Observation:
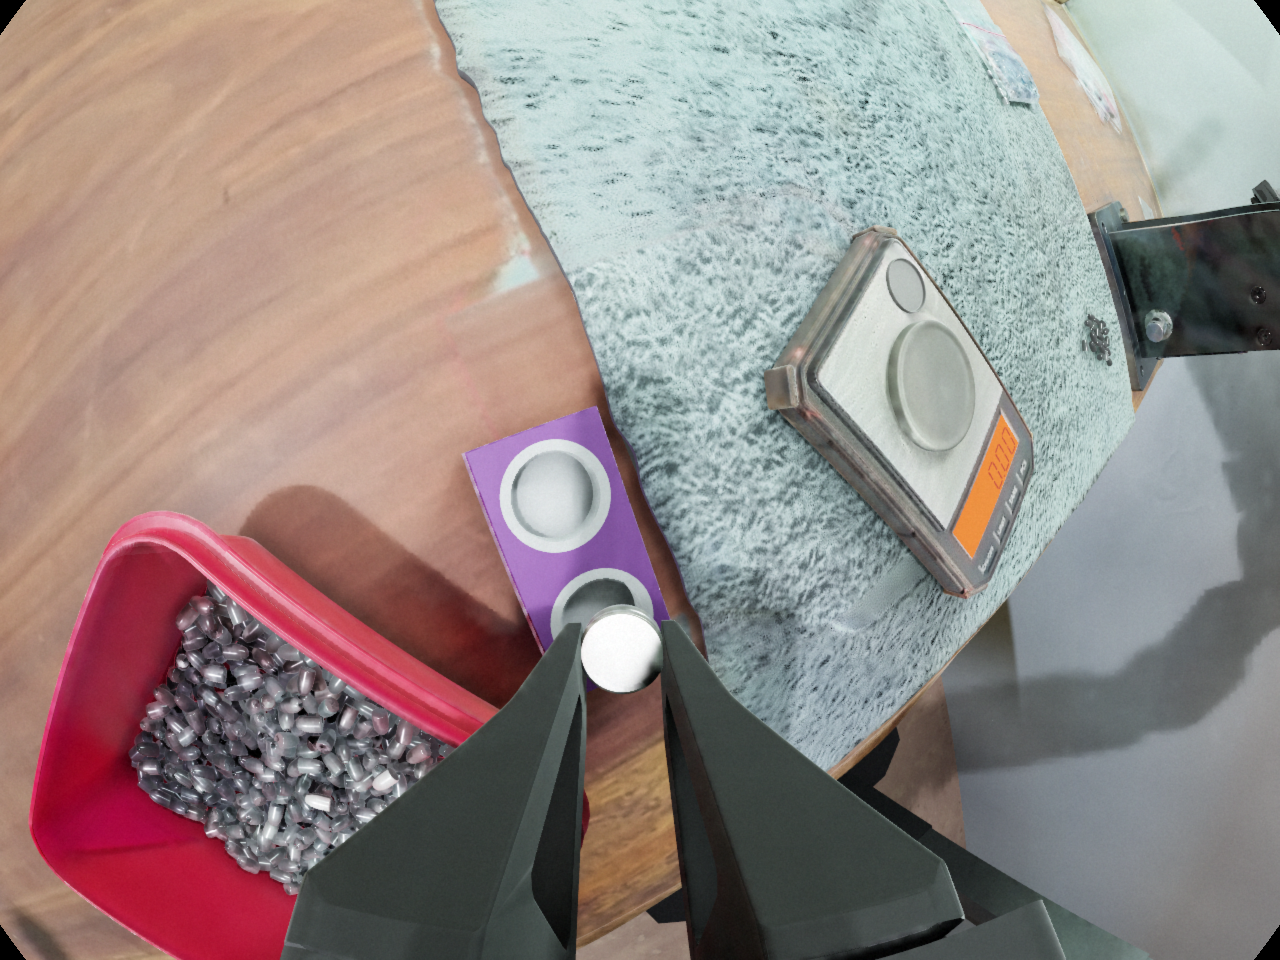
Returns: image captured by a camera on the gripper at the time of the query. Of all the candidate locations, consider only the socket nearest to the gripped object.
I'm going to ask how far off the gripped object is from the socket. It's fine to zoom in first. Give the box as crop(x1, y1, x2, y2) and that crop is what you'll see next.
crop(520, 530, 720, 730)
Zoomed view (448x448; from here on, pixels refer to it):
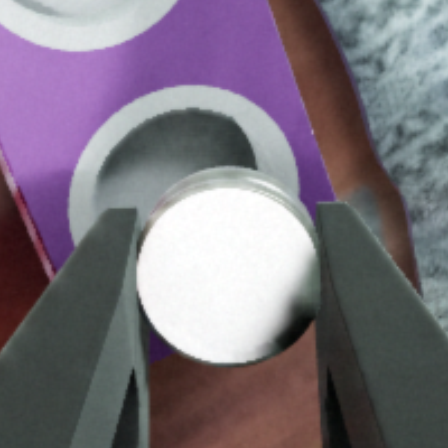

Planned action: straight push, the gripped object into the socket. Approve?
Not yet. Swing the gripped object's tail end 19° to the right and 8° toward the bottom of the picture, pivoting on its leading end. Then push it straight in.

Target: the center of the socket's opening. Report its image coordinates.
(186, 202)

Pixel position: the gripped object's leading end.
(229, 252)

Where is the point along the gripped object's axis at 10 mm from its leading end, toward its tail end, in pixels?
(228, 275)

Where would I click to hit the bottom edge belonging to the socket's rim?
(188, 292)

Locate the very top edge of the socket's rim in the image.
(185, 108)

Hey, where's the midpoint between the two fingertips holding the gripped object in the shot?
(229, 253)

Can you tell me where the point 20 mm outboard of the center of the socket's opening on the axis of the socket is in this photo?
(249, 263)

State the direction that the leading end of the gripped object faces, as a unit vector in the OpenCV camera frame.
[-0.02, 0.10, 0.99]

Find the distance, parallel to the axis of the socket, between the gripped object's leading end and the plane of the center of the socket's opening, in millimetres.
15 mm

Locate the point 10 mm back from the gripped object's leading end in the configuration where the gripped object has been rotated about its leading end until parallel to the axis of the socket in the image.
(266, 288)

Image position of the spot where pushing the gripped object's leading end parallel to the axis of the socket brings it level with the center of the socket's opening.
(183, 207)
